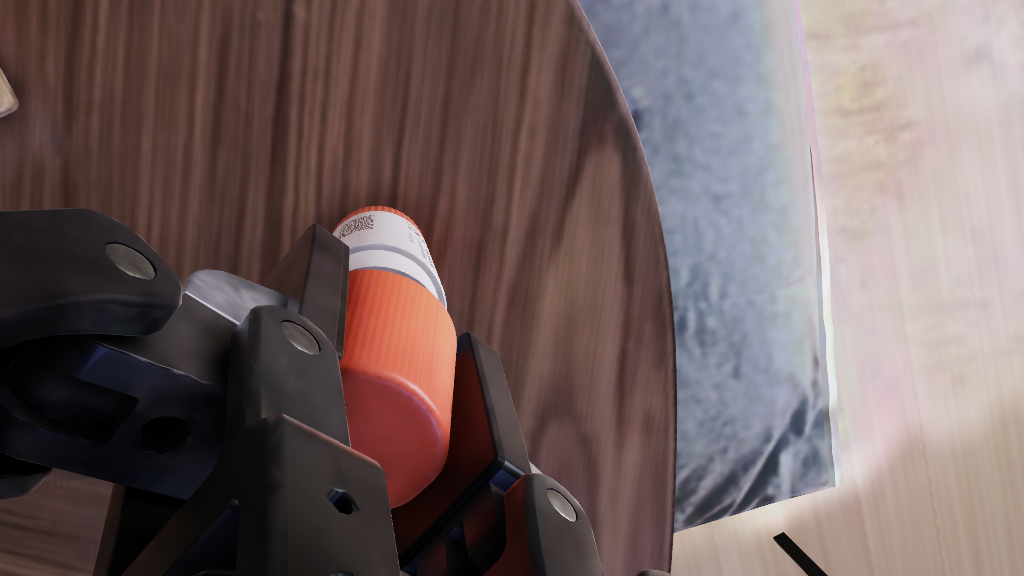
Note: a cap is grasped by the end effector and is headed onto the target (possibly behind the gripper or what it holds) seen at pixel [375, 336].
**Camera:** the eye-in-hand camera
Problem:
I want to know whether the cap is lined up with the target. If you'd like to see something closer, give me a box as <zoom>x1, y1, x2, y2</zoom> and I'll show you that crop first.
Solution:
<zoom>250, 210, 590, 550</zoom>
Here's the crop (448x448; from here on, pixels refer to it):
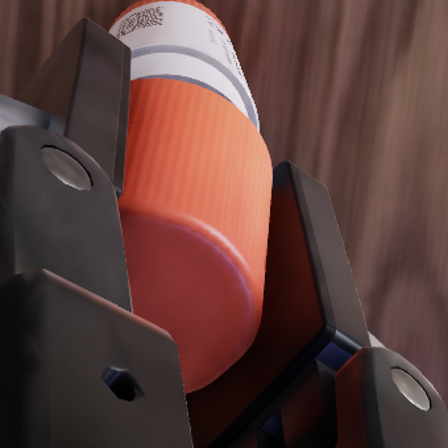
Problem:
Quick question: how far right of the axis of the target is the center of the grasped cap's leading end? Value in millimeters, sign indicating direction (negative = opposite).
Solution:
0
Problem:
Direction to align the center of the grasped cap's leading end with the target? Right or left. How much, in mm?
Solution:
0 mm
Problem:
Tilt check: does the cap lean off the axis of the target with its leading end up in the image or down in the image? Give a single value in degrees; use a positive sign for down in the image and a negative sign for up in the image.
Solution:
-20.6
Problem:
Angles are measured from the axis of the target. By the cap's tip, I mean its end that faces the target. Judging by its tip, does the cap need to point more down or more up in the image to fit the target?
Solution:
down
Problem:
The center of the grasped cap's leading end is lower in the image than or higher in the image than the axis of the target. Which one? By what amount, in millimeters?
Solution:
Higher, 1 mm
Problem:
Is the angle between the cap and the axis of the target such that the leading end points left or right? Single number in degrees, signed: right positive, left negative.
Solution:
6.7
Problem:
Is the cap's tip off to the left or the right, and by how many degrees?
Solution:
The right, 6.7°
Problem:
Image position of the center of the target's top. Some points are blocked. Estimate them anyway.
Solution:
(165, 166)
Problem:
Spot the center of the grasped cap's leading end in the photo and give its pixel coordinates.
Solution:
(162, 172)
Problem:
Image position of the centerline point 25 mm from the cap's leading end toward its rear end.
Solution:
(133, 309)
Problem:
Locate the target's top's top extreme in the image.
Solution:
(162, 73)
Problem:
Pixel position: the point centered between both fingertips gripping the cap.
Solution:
(154, 164)
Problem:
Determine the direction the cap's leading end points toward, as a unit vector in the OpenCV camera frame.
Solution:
[-0.02, -0.51, 0.86]
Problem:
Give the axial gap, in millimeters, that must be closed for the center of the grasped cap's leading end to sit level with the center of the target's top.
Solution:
Hard to tell when looking along the axis: about 0 to 8 mm. A look from the side would help.
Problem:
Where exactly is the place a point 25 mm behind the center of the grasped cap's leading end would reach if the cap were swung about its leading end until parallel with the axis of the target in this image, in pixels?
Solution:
(159, 231)
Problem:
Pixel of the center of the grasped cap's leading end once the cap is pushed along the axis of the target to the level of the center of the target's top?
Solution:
(162, 162)
